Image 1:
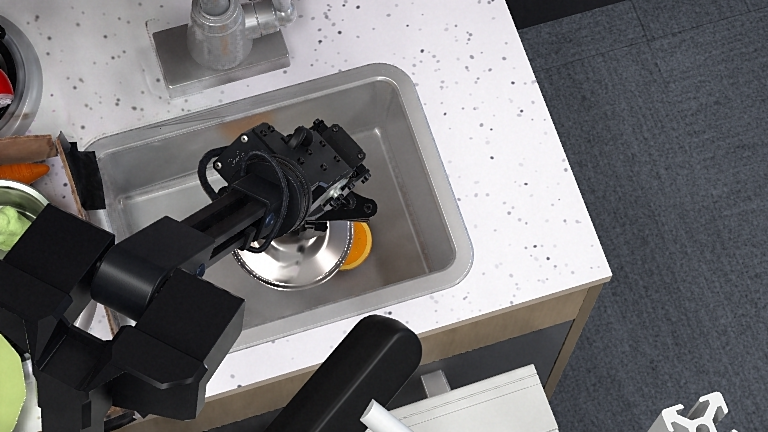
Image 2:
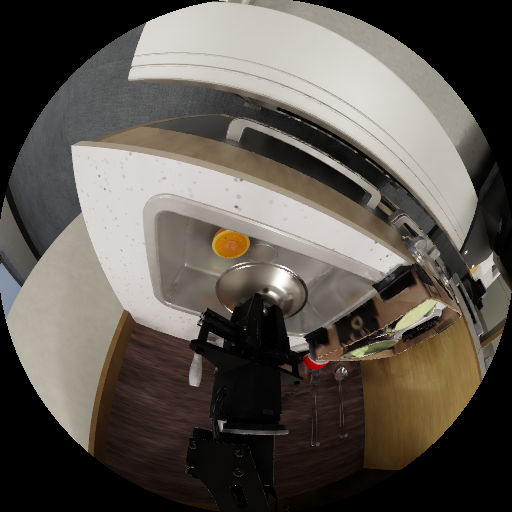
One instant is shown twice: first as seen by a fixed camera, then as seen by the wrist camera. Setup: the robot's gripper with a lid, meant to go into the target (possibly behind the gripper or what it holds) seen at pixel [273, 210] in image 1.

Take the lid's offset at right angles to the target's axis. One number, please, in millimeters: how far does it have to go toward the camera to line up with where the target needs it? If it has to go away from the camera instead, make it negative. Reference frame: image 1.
-17 mm
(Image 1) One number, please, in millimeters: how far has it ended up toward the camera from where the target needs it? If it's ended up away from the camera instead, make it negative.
+17 mm
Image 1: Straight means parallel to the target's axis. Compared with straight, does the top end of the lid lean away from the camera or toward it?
toward
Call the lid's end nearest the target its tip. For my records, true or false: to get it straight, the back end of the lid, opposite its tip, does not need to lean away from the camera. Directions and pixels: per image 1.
False
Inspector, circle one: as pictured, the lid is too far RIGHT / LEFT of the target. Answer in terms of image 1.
Right
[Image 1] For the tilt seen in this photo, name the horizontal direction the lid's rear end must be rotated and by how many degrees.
Left, 6.7°
